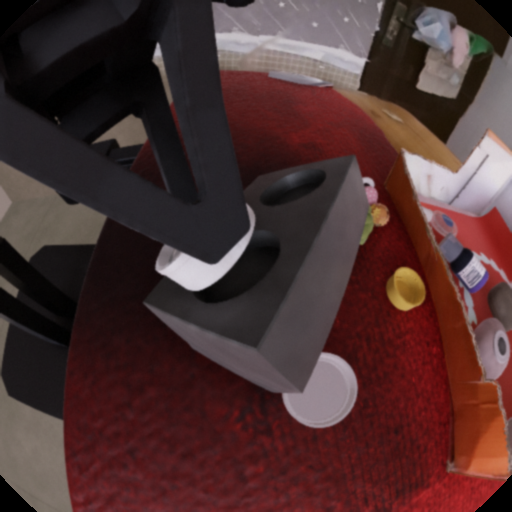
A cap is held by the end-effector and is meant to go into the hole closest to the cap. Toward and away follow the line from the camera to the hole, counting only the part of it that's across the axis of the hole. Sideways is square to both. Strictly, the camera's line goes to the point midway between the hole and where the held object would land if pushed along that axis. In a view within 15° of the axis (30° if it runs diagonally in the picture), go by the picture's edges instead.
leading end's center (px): [220, 249]
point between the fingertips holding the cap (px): [209, 240]
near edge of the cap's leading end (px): [232, 269]
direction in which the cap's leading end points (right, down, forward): [0.66, 0.57, 0.49]
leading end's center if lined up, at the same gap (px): [223, 249]
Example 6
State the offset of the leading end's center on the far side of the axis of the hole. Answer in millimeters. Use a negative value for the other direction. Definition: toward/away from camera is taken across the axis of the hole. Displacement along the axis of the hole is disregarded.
1.2
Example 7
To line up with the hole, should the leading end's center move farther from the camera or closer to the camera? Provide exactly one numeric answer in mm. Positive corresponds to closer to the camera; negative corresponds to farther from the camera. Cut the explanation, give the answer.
1.2
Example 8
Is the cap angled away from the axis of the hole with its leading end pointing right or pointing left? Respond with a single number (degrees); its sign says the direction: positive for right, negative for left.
14.7
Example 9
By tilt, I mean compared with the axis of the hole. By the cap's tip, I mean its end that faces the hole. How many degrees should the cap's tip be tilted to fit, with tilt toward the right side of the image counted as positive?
-14.7°
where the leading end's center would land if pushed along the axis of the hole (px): [229, 262]
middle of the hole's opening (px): [233, 262]
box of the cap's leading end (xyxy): [188, 211, 257, 293]
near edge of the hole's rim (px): [251, 287]
